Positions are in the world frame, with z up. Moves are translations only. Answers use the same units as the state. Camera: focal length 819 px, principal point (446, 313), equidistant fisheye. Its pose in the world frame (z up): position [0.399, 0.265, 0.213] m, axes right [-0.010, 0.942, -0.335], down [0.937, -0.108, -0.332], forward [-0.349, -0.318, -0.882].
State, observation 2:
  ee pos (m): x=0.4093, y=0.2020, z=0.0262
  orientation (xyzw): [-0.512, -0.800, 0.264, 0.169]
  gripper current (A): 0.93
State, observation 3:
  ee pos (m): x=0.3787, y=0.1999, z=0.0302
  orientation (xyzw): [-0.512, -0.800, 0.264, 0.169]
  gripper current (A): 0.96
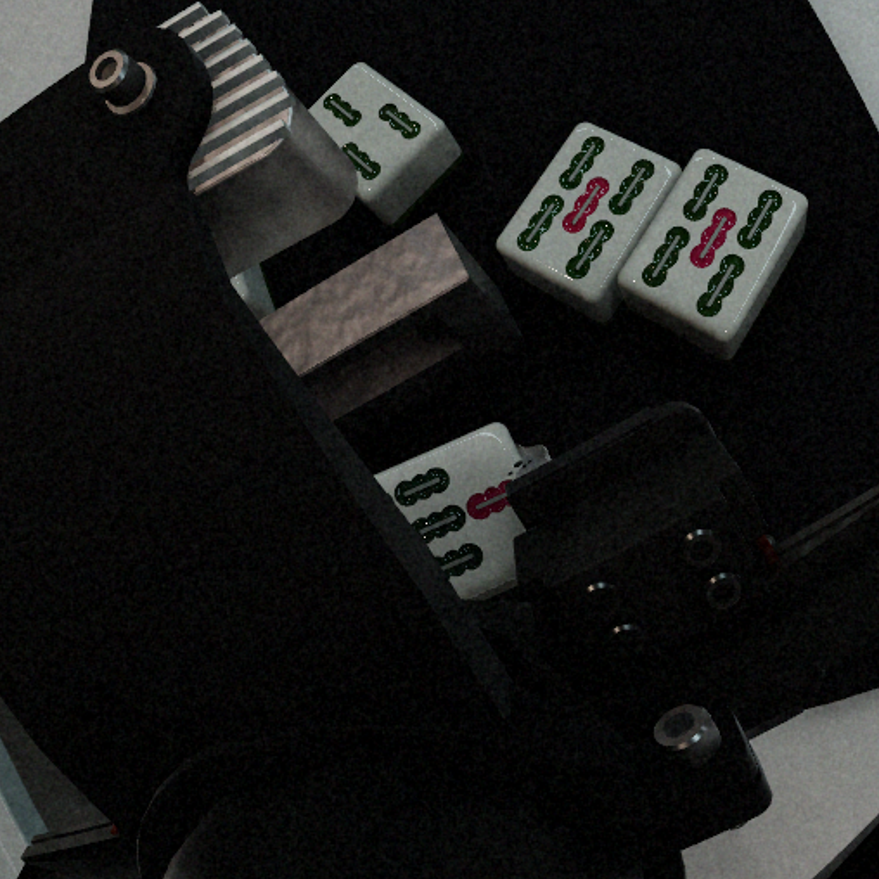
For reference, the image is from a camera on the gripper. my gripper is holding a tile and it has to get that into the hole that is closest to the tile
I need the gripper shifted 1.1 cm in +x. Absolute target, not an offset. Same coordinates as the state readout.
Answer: x=0.3897, y=0.1999, z=0.0302

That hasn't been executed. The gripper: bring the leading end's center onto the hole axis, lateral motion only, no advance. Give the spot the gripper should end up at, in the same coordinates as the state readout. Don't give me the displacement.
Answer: x=0.3796, y=0.1980, z=0.0251
